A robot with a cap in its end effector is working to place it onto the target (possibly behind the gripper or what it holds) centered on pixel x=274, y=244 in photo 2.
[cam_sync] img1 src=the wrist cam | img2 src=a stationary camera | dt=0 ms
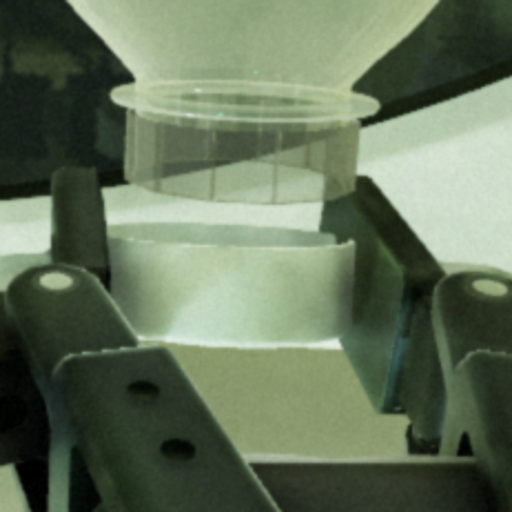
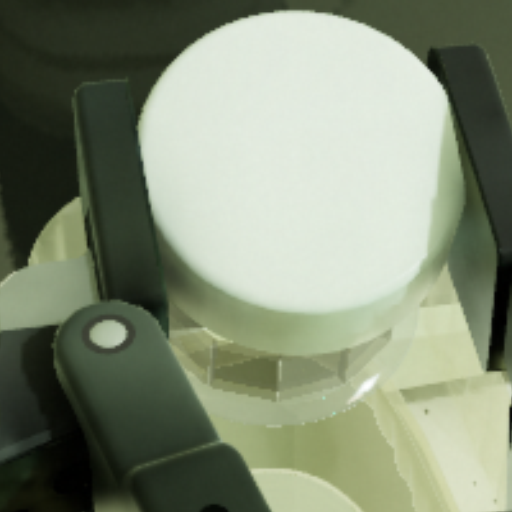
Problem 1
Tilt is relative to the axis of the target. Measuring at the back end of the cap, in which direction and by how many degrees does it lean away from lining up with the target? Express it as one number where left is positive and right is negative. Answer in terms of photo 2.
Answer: -2.7°

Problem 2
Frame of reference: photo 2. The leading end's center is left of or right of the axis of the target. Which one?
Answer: right

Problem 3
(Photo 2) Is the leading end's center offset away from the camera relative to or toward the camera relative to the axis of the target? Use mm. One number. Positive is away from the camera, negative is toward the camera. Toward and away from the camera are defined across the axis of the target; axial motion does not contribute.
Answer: 0.5

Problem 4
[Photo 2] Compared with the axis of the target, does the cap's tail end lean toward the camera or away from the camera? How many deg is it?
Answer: toward, 8.9°

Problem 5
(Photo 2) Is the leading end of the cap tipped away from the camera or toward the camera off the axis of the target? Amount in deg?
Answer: away, 8.9°

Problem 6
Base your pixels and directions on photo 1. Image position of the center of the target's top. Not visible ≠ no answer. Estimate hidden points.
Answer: (236, 179)

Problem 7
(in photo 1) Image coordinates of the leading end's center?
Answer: (219, 233)

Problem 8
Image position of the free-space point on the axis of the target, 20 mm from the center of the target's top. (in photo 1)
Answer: (229, 304)

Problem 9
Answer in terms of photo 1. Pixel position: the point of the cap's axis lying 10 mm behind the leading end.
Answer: (217, 298)

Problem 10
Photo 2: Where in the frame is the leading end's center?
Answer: (294, 204)

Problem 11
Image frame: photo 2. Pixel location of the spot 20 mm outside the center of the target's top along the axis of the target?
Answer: (280, 152)

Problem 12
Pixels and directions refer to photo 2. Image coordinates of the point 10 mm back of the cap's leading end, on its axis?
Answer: (300, 169)

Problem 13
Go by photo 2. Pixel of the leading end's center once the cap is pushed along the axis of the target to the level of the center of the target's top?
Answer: (291, 242)

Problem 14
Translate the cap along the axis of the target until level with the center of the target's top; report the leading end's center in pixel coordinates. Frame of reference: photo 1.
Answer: (222, 178)
